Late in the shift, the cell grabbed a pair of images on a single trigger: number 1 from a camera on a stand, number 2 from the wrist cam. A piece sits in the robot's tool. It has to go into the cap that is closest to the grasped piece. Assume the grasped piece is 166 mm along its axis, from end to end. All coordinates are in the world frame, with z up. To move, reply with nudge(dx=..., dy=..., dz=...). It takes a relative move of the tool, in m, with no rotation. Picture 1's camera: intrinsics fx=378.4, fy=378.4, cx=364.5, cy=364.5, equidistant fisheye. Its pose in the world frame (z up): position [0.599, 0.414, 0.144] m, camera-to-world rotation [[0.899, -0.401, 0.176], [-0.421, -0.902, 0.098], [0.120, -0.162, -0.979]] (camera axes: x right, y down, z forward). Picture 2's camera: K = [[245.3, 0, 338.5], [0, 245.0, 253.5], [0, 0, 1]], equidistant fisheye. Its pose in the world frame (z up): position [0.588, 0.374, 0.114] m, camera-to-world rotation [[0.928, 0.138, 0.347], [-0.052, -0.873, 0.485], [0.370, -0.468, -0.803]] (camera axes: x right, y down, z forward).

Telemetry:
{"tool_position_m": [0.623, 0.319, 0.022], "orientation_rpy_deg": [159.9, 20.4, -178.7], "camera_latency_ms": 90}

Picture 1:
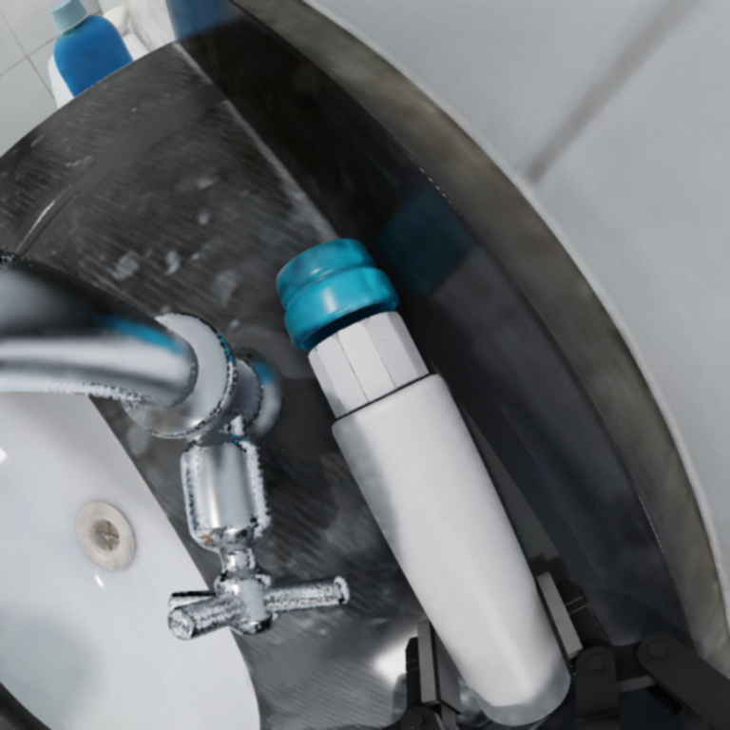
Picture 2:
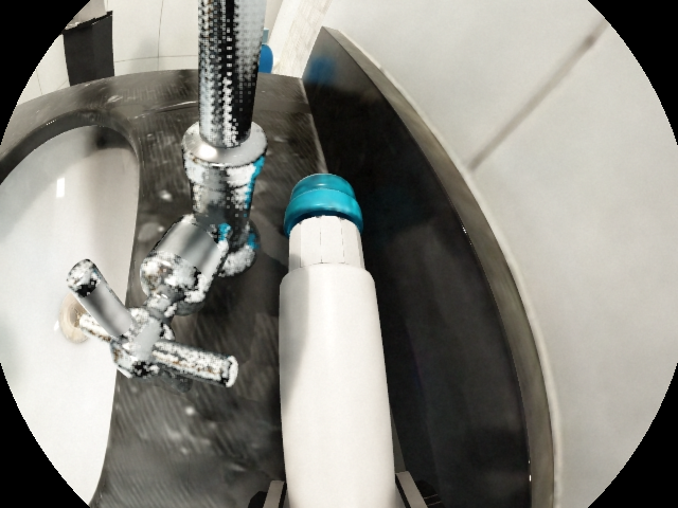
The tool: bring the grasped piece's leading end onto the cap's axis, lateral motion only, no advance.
nudge(dx=0.000, dy=0.000, dz=-0.002)
